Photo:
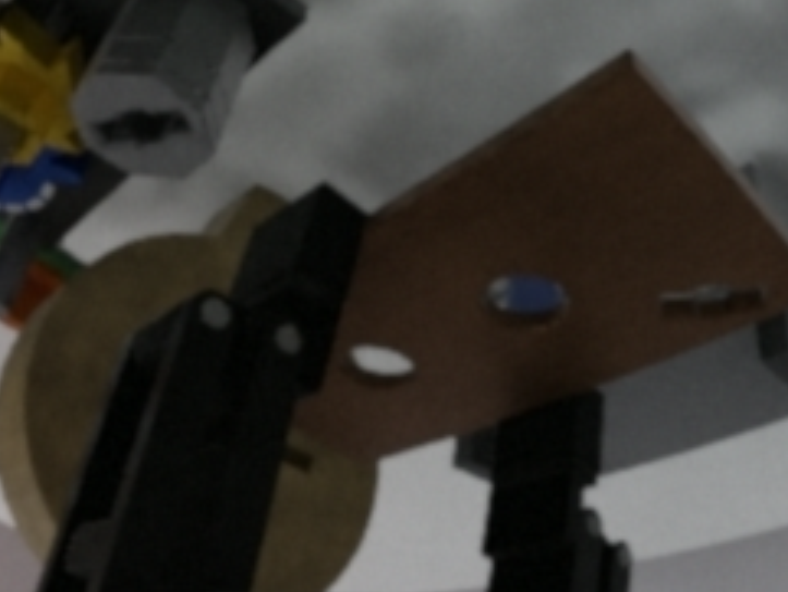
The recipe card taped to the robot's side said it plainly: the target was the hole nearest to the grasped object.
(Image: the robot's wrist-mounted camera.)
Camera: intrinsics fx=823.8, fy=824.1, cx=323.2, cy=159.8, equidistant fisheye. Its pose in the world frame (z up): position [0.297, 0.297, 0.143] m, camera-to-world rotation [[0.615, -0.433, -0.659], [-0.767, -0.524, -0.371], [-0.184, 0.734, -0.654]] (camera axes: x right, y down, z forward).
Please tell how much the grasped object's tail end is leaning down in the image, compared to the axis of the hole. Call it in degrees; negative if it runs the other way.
-1

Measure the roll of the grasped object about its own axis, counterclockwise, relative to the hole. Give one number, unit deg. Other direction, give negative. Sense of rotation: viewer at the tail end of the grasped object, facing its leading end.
-4

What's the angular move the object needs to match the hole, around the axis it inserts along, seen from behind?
4 degrees counterclockwise

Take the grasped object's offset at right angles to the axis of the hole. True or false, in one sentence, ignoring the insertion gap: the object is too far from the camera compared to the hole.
False, it is not too far from the camera.

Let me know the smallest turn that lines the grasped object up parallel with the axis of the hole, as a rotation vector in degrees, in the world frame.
[0, -2, 0]

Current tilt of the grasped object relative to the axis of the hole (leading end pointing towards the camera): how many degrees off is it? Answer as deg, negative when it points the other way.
+1

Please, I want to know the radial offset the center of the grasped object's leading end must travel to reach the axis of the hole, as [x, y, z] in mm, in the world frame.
[0.0, -6.0, -4.7]

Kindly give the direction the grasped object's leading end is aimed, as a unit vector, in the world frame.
[-1.00, 0.00, 0.03]

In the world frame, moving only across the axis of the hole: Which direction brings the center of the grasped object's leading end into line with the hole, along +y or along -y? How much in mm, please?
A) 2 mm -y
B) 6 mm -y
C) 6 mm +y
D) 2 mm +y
B

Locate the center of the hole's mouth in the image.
(224, 424)

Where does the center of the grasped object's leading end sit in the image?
(270, 406)

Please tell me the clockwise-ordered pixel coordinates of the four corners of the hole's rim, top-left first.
(131, 367), (313, 455), (310, 474), (124, 387)

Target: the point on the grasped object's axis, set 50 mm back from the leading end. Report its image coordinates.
(449, 329)

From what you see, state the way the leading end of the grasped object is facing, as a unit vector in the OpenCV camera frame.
[-0.62, 0.45, 0.64]

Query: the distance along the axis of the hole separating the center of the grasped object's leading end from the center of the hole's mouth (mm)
29 mm

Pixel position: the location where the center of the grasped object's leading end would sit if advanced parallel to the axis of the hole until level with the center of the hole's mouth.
(198, 432)

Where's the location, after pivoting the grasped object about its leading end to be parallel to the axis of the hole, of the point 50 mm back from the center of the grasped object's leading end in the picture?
(447, 337)

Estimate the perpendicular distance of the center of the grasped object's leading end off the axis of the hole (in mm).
8 mm

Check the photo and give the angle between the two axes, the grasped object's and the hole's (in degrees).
2 degrees
